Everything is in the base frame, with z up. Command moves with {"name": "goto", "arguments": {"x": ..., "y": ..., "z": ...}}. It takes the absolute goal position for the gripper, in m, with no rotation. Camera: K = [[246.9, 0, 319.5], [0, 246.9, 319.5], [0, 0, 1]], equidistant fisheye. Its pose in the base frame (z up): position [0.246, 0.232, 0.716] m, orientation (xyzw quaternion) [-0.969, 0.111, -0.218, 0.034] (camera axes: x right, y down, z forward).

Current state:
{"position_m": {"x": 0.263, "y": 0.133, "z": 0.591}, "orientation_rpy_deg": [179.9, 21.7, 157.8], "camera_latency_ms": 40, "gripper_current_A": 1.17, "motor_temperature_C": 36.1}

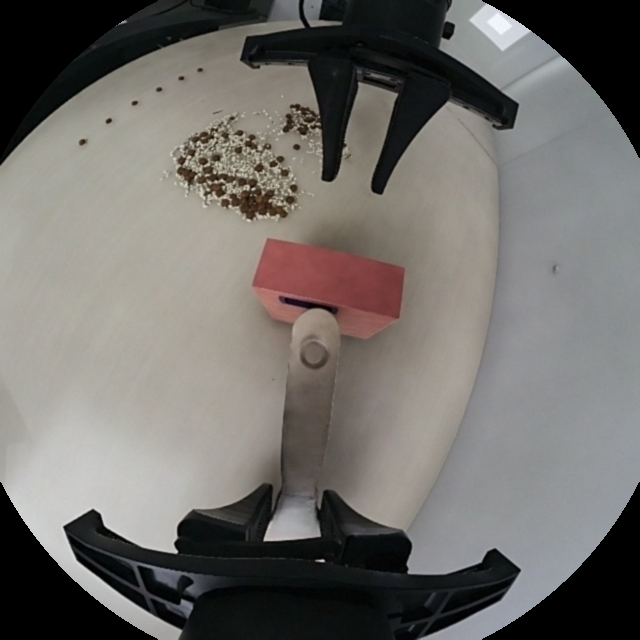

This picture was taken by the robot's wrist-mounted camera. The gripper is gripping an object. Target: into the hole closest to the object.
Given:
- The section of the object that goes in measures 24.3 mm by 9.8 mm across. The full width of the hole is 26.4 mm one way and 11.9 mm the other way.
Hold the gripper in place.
{"name": "goto", "arguments": {"x": 0.263, "y": 0.133, "z": 0.591}}
